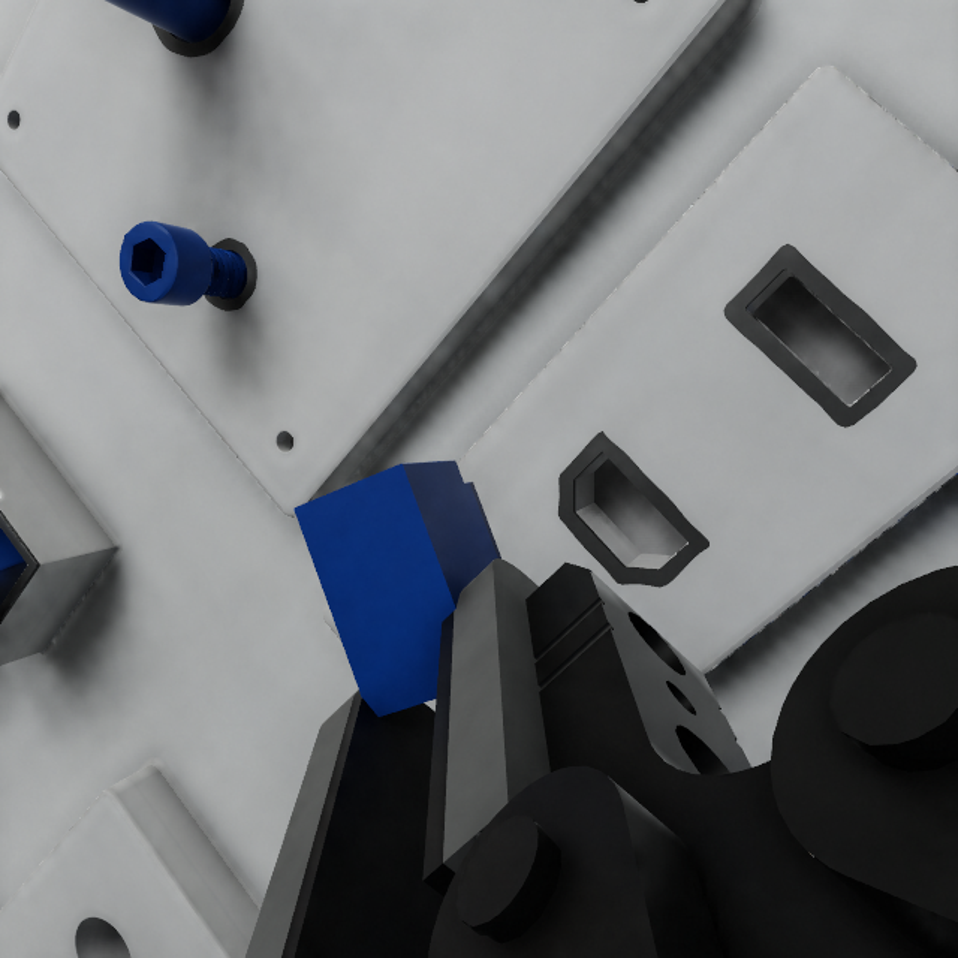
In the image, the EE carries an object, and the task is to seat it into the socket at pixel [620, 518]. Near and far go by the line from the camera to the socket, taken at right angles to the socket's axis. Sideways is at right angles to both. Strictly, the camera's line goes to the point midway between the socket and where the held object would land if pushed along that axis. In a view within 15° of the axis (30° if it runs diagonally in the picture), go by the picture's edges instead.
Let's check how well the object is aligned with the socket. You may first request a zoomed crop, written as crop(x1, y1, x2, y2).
crop(190, 230, 740, 780)
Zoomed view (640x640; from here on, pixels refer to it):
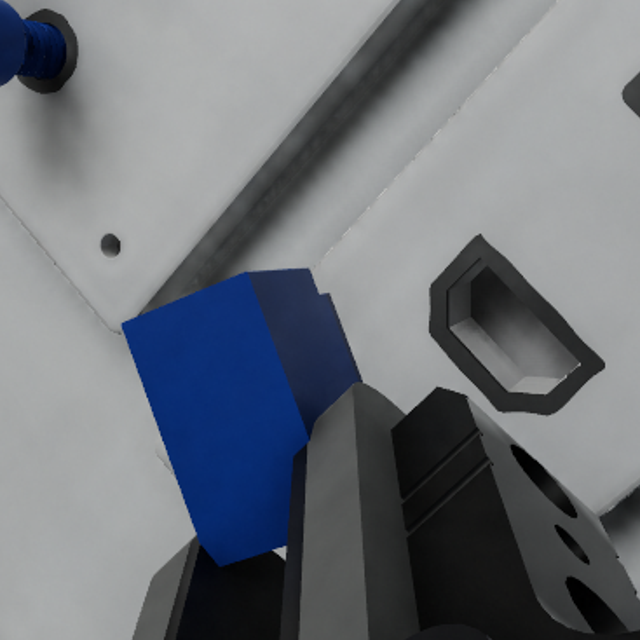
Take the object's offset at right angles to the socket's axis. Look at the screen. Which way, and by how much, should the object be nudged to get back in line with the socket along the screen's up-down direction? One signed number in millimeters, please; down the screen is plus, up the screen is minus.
+5 mm
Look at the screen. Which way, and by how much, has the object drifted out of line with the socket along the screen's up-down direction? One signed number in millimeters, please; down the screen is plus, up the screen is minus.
-5 mm
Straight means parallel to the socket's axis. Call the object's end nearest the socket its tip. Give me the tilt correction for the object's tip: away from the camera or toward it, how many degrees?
Toward the camera, 9°
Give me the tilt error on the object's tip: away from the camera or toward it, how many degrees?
Away from the camera, 9°
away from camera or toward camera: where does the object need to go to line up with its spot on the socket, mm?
toward camera, 9 mm
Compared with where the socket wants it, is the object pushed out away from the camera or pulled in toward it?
Pushed out
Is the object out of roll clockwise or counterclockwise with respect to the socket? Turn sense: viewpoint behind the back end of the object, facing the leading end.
Clockwise
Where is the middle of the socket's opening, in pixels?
(501, 335)
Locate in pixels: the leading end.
(323, 379)
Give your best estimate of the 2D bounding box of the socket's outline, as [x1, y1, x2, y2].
[449, 264, 575, 396]
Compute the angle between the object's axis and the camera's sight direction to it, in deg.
19°
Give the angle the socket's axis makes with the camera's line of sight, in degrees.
18°
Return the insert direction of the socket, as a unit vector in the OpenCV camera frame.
[0.41, -0.12, 0.90]
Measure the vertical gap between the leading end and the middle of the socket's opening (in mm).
31 mm
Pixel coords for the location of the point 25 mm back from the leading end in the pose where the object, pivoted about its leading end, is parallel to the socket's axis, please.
(191, 442)
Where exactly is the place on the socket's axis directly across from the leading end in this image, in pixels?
(418, 386)
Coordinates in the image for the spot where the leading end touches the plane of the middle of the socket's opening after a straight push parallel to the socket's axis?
(424, 331)
